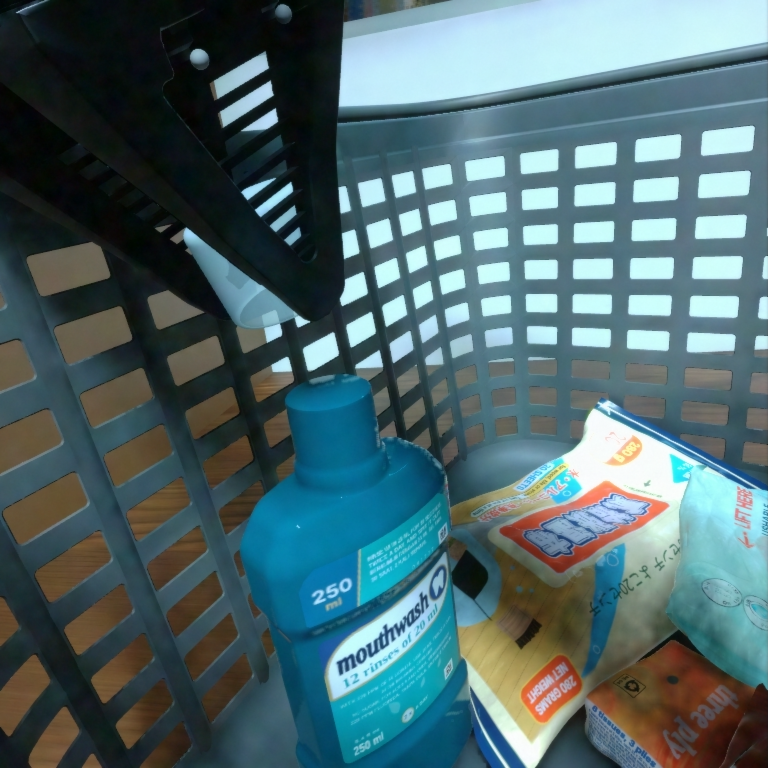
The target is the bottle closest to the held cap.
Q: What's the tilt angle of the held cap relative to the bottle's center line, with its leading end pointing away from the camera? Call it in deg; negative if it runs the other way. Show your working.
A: Leading end at [288, 295]
10 mm back along its center line: [272, 263]
If it were straight, that would be at [281, 258]
The difference has a component of 0.9 px toward the camera
At about 0.59 px/mm, that's 0.9 / 0.59 = 1.5 mm
Its upper end leans asin(1.5 / 10) = 9° that way, so its leading end points away from the camera
=> +9

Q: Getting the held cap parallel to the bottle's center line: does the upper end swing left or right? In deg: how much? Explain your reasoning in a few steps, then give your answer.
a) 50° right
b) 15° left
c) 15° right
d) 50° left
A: Leading end at [288, 295]
10 mm back along its center line: [272, 263]
If it were straight, that would be at [281, 258]
The difference has a component of 10.0 px left
At about 3.8 px/mm, that's 10.0 / 3.8 = 2.6 mm
Its upper end leans asin(2.6 / 10) = 15° that way, so its leading end points right
=> c

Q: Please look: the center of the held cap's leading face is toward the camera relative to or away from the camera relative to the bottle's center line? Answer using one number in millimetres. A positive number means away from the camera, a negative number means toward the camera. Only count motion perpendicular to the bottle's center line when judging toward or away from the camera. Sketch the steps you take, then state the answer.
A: Leading end at [288, 295], bottle at [327, 389]
Gap along the axis ≈ 29.7 mm
Pushed straight on, it lands at [308, 394]
Its miss has a component of 1.5 px toward the camera
Scale that way ≈ 1.25 px/mm
Offset = 1.5 / 1.25 = 1.2 mm
=> -1.2
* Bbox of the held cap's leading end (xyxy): [234, 264, 344, 330]
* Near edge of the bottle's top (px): [331, 405]
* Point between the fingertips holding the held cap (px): [276, 306]
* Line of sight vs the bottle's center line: 68°
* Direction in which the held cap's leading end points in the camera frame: [0.36, 0.77, 0.53]
